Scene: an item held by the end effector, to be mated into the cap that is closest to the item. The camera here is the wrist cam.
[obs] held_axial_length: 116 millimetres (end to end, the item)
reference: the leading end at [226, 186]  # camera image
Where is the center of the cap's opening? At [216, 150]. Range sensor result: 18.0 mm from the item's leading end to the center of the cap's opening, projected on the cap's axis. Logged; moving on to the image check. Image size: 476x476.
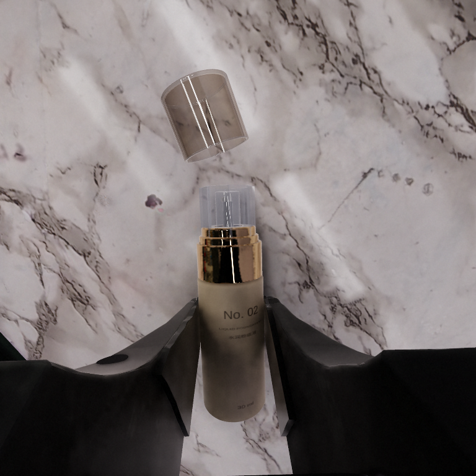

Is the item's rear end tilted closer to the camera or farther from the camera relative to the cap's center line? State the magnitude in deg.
closer, 5°
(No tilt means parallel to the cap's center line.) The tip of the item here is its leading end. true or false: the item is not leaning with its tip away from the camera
false
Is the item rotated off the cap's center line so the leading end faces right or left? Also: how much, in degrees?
right, 19°
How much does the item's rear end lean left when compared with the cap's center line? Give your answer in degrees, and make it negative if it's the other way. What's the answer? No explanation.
19
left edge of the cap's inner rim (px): [187, 162]
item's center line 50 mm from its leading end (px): [230, 283]
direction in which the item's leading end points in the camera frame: [-0.03, -0.99, -0.11]
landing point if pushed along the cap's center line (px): [213, 151]
